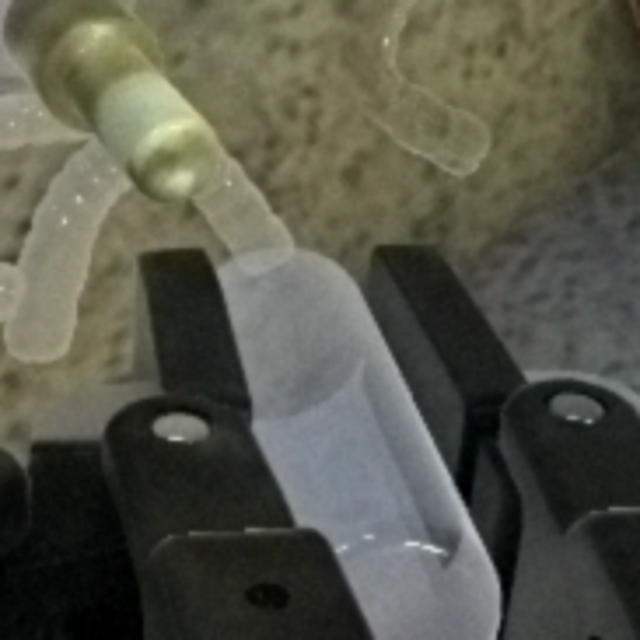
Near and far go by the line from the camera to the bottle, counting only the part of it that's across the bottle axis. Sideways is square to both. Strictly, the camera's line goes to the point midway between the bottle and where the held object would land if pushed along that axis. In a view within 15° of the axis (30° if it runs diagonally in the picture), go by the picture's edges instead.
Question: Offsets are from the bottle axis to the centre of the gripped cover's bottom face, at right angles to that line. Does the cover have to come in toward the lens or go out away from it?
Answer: in

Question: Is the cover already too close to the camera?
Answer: No

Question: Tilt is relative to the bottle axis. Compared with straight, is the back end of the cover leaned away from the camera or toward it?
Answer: Toward the camera

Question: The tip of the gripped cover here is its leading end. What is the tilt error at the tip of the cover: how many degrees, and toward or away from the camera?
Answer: 14° away from the camera

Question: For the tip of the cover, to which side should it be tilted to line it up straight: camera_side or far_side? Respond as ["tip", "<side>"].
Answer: ["tip", "camera_side"]

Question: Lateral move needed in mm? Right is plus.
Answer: 4.3 mm

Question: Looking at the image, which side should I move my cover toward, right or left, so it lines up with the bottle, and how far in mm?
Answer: Right, 4.3 mm

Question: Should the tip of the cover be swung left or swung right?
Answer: It should be swung left.

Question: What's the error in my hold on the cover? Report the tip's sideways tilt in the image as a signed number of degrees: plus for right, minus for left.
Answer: 8°

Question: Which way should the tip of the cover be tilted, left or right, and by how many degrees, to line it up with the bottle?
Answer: Left, 8 degrees
